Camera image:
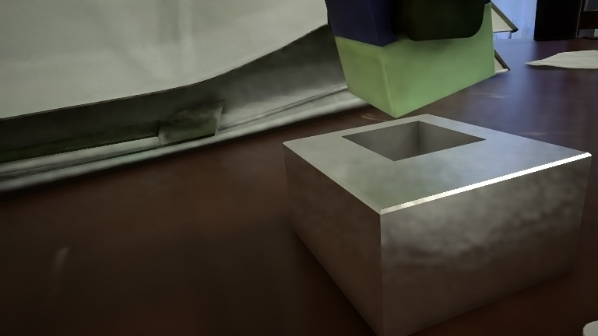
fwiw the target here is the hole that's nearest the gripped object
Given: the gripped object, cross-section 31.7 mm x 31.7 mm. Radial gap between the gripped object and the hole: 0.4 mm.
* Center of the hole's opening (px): (408, 137)
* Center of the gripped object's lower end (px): (415, 84)
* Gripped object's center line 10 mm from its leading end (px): (409, 53)
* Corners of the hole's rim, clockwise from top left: (340, 136), (418, 120), (487, 139), (394, 161)
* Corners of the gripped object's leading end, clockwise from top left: (348, 92), (429, 58), (496, 74), (395, 119)
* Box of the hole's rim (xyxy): [340, 120, 487, 161]
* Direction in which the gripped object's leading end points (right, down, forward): [0.31, 0.83, 0.47]
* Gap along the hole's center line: 16.9 mm
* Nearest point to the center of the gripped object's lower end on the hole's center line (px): (408, 85)
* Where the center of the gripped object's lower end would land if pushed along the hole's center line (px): (414, 137)
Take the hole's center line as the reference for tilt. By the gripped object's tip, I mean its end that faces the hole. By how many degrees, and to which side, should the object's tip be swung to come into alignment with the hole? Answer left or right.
9.2 degrees, left
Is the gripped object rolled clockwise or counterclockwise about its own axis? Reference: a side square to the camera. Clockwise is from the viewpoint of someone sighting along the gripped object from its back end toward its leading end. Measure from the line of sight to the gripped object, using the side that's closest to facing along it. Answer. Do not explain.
Counterclockwise
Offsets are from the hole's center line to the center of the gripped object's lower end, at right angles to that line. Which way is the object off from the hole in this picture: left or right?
right
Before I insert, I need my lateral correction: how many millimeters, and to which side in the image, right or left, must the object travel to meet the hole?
2.0 mm, left
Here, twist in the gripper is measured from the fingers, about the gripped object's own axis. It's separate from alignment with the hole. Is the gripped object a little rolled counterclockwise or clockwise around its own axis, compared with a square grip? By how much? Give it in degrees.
Clockwise, 4.2°
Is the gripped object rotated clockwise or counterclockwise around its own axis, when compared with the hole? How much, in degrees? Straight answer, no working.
Clockwise, 5.2°
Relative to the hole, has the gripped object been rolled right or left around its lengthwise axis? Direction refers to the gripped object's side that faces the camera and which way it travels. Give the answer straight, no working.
Left
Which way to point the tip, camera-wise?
Toward the camera.
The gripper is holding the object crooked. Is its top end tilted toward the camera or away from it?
toward
